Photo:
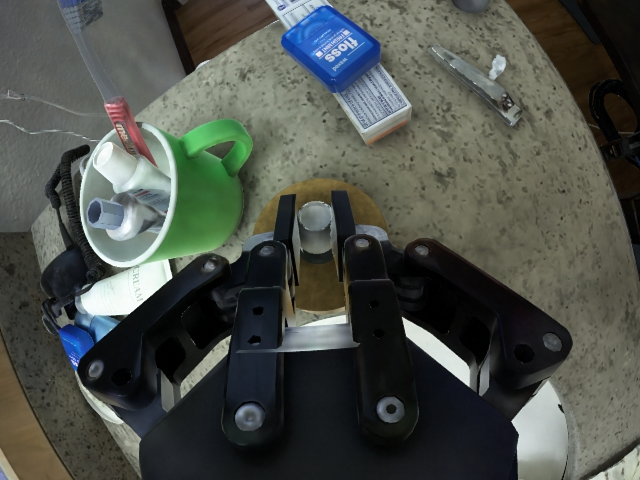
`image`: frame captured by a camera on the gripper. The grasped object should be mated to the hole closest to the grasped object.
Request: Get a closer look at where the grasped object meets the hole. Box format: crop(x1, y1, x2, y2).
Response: crop(270, 190, 370, 290)
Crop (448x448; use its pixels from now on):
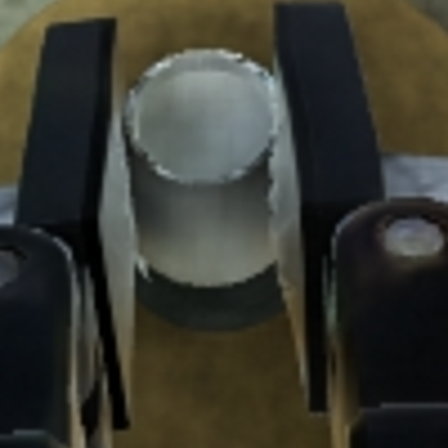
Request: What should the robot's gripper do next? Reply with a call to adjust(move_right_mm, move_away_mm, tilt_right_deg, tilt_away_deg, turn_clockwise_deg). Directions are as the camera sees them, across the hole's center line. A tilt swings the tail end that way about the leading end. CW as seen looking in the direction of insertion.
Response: adjust(0.2, 0.7, -5, -9, 0)
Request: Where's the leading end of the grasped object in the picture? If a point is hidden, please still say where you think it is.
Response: [211, 209]
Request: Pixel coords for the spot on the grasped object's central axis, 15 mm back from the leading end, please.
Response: [204, 137]
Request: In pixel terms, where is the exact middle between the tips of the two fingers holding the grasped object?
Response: [204, 97]
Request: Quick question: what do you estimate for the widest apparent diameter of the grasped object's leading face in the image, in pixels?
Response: 176 px
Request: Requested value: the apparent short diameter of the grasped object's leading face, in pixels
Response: 155 px
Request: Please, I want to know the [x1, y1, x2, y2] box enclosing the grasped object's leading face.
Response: [124, 133, 300, 289]
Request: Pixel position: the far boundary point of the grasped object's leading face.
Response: [187, 136]
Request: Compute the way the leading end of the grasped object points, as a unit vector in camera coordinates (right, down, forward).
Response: [0.04, 0.44, 0.89]
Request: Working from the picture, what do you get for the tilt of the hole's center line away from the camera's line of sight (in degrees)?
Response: 16.9 deg
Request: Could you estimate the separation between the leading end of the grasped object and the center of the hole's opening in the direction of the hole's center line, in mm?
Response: 8.6 mm
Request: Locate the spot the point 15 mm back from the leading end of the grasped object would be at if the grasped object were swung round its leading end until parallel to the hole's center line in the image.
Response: [197, 163]
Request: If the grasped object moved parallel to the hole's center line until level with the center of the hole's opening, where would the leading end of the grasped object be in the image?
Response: [219, 232]
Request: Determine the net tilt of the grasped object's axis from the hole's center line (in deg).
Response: 10.5 deg
